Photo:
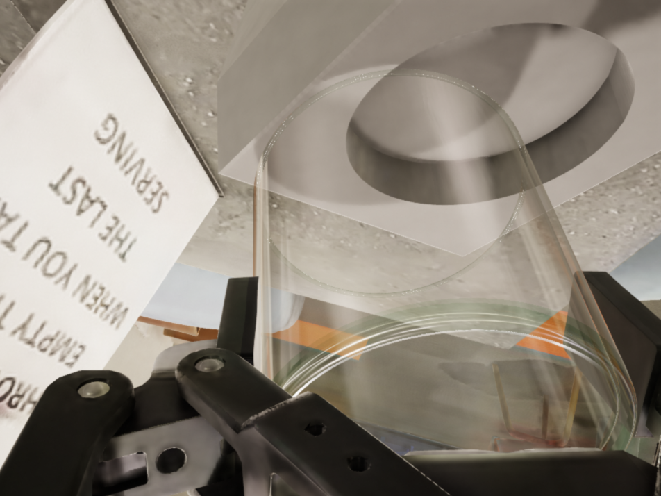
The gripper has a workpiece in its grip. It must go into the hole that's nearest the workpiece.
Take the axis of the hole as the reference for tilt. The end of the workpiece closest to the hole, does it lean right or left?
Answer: It leans left.
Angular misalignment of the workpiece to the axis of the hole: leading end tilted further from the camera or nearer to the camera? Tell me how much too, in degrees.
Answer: further, 22°
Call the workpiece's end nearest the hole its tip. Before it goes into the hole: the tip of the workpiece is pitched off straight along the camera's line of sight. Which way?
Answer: Away from the lens
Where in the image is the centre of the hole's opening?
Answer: (485, 130)
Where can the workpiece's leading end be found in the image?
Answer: (389, 195)
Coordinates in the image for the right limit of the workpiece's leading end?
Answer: (526, 161)
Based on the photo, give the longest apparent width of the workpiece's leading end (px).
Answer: 275 px
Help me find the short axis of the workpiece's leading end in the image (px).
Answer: 223 px
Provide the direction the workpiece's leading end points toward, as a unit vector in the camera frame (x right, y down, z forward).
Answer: [-0.03, -0.65, 0.76]
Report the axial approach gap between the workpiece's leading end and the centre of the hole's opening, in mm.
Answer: 17.2 mm
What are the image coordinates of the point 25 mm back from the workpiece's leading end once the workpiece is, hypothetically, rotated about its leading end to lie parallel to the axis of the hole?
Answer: (399, 270)
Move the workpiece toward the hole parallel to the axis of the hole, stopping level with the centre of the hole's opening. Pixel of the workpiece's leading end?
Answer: (382, 148)
